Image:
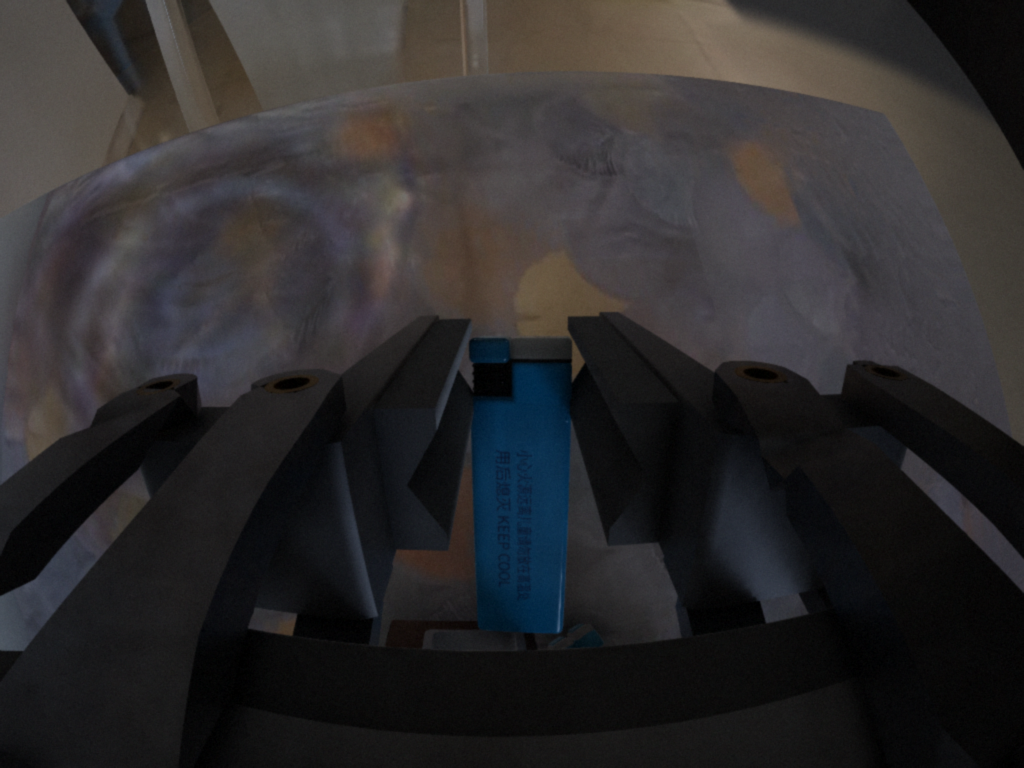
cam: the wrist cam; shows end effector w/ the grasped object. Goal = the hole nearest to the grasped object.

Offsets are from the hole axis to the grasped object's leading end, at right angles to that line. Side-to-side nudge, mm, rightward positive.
-13 mm
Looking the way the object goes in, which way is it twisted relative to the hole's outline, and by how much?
Clockwise, 9°
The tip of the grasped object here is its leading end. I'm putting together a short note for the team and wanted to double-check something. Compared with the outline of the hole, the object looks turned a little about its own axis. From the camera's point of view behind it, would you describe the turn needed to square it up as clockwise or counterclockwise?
Counterclockwise
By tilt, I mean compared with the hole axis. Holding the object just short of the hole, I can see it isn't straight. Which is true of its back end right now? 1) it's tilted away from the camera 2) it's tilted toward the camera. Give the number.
2
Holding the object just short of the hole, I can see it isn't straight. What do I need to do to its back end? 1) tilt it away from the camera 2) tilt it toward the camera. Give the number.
1
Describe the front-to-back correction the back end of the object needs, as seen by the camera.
Leaning away from the camera
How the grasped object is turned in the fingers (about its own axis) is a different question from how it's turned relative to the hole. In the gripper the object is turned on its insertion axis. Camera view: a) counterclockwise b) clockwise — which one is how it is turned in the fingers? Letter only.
b
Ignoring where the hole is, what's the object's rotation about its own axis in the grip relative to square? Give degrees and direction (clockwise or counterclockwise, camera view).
5° clockwise
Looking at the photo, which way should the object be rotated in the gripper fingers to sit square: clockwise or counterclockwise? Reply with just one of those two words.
counterclockwise
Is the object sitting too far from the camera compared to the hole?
No
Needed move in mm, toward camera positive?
-1 mm
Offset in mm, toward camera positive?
1 mm
